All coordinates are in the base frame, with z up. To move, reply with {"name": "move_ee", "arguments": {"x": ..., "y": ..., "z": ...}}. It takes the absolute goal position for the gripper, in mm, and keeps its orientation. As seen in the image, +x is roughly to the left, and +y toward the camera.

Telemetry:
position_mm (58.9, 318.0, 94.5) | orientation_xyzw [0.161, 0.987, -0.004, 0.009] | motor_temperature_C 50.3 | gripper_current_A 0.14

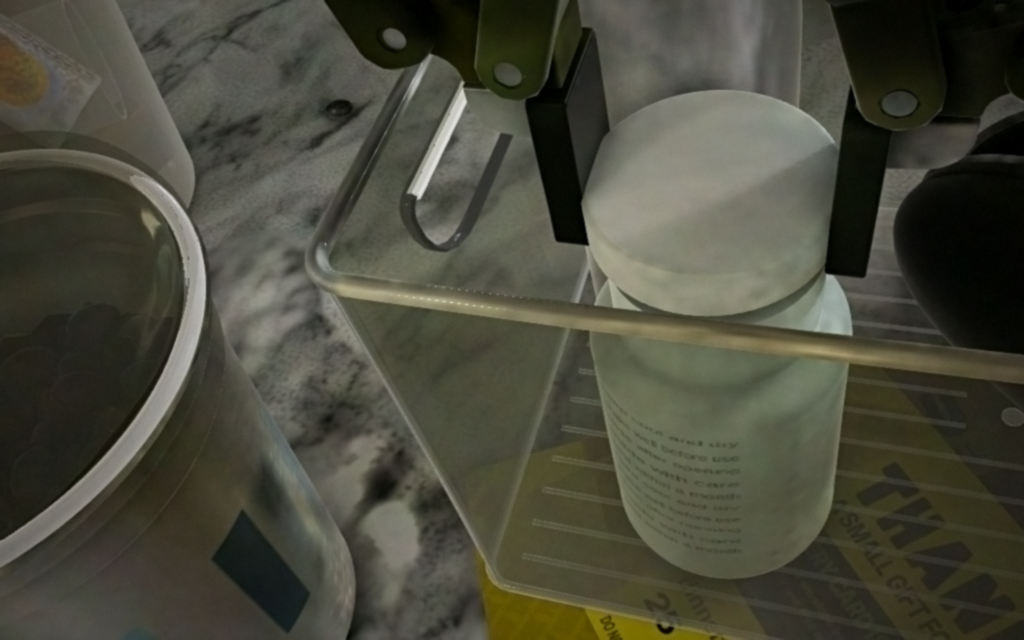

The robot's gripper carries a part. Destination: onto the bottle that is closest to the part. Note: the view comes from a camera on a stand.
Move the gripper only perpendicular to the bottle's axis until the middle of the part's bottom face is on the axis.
{"name": "move_ee", "arguments": {"x": 59.1, "y": 323.3, "z": 94.5}}
